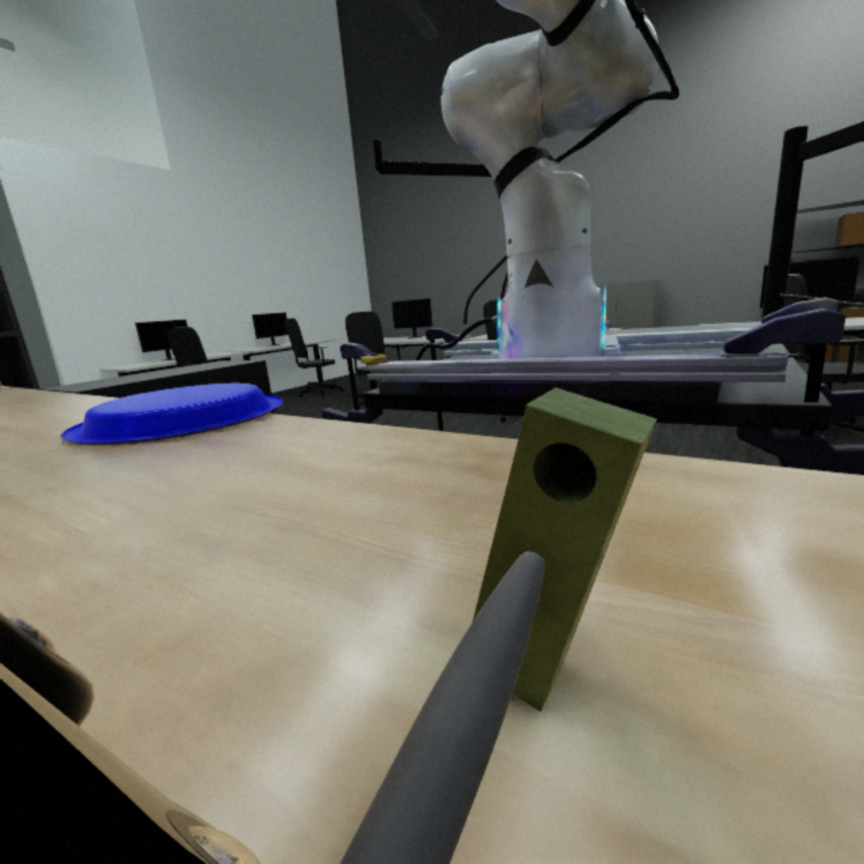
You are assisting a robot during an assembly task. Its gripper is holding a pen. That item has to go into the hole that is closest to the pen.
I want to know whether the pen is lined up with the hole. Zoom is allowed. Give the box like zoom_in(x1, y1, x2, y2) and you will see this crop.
zoom_in(380, 330, 800, 750)
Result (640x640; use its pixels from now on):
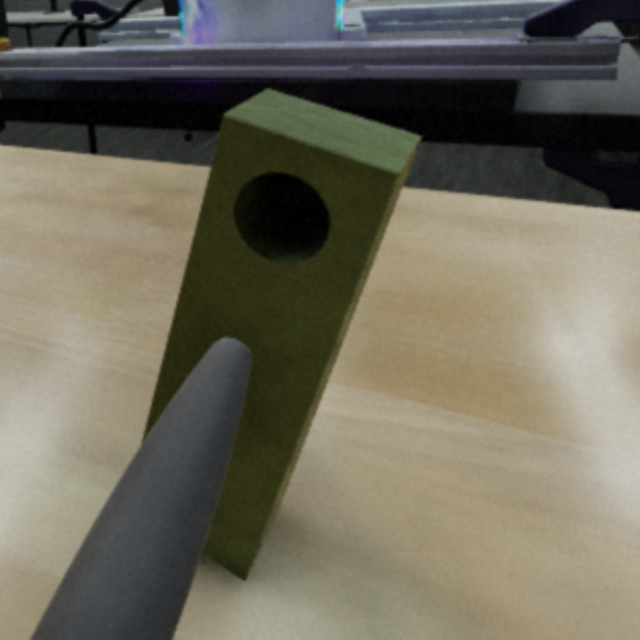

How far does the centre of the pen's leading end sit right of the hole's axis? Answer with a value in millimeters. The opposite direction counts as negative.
2.5

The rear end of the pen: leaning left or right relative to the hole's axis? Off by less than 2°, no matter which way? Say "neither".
Right

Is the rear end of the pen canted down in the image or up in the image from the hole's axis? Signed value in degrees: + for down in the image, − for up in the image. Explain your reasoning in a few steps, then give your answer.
Leading end at [234, 348]
20 mm back along its center line: [164, 508]
If it were straight, that would be at [153, 457]
The difference has a component of 53.3 px down in the image
At about 8.74 px/mm, that's 53.3 / 8.74 = 6.1 mm
Its rear end leans asin(6.1 / 20) = 18° that way, so its leading end points up in the image
Answer: 18

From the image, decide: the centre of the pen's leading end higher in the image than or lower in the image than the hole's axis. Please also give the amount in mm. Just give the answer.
Lower, 7.3 mm

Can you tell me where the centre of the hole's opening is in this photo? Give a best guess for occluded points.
[279, 218]

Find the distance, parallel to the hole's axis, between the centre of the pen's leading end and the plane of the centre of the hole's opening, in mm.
22.0 mm

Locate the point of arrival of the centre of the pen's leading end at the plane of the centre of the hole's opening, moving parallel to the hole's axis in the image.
[292, 270]

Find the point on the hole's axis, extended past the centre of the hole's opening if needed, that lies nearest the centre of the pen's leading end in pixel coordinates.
[218, 285]

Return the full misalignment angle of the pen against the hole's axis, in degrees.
18°
